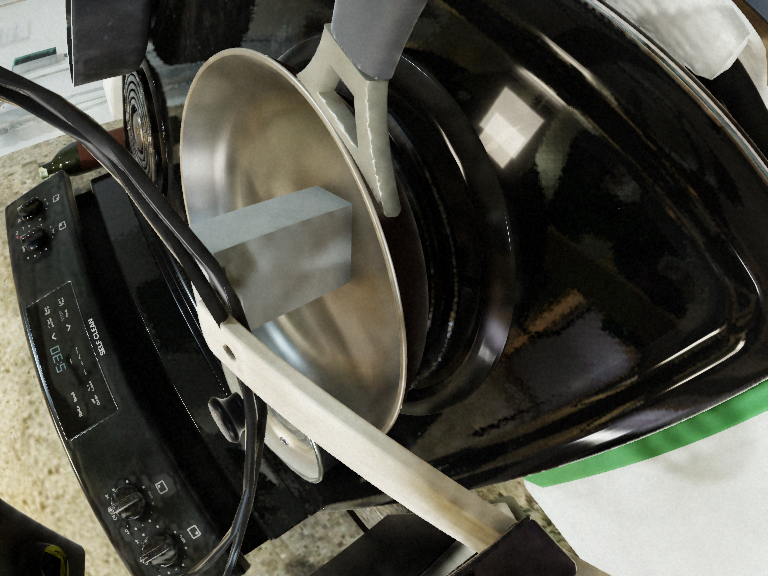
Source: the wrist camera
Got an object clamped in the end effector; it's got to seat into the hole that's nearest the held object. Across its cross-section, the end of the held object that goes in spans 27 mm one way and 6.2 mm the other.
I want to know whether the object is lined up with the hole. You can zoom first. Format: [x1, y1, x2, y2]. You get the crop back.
[80, 190, 390, 500]
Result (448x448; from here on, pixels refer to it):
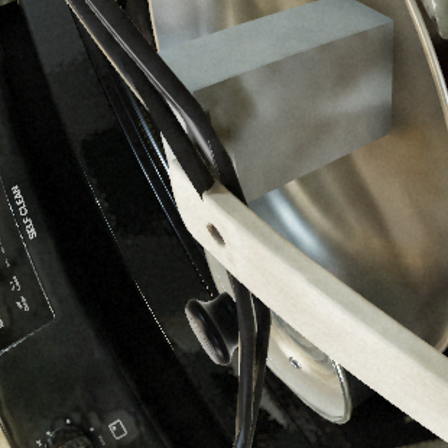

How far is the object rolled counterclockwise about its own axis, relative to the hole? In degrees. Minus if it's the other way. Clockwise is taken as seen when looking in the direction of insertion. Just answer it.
1

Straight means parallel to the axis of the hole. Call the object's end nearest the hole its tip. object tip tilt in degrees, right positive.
-6

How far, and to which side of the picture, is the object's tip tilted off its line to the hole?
6° to the left

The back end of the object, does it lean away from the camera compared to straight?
Yes

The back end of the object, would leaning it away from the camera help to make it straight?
No
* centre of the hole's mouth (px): (219, 151)
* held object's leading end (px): (180, 186)
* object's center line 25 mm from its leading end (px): (234, 236)
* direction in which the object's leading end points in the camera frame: [-0.79, -0.45, 0.41]
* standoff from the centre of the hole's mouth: 1.2 mm
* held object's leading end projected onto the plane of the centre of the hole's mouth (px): (178, 184)
